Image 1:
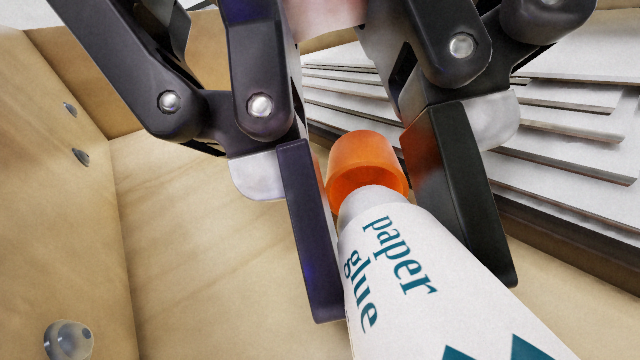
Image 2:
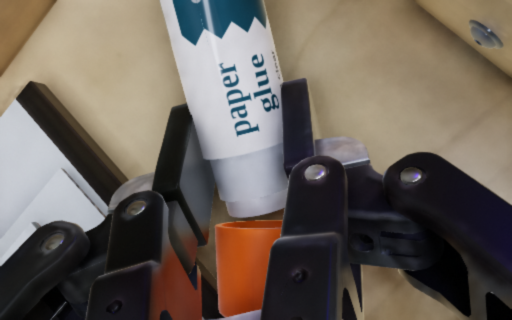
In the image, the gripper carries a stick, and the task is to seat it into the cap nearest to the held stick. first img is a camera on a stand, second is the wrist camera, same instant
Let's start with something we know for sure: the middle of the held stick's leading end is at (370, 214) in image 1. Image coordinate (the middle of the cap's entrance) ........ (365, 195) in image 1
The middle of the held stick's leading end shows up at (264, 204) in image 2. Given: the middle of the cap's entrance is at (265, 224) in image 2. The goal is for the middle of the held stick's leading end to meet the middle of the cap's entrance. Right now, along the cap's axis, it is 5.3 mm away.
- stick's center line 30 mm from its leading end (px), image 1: (411, 293)
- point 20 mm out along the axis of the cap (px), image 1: (372, 246)
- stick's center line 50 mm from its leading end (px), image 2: (218, 27)
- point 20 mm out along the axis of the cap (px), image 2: (263, 151)
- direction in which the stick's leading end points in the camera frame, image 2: [0.24, 0.95, 0.17]
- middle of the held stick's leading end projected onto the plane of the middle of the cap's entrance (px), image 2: (264, 223)
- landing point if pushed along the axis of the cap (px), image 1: (368, 203)

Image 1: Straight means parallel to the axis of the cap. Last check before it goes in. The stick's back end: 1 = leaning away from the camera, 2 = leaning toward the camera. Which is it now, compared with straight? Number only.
2

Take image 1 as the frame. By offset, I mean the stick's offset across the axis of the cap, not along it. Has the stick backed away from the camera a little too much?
Yes

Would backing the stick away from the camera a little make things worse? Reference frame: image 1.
Yes

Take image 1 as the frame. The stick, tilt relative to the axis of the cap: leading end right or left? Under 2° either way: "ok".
left

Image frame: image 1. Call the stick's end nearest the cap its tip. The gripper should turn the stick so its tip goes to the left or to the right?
So the tip goes to the right.

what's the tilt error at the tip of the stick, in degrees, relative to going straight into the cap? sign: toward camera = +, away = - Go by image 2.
-12°

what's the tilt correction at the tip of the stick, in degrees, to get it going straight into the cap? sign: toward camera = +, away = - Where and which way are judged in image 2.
+12°

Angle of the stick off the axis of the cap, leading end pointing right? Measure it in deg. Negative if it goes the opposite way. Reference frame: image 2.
13

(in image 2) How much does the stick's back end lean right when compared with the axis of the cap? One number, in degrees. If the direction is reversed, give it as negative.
-13
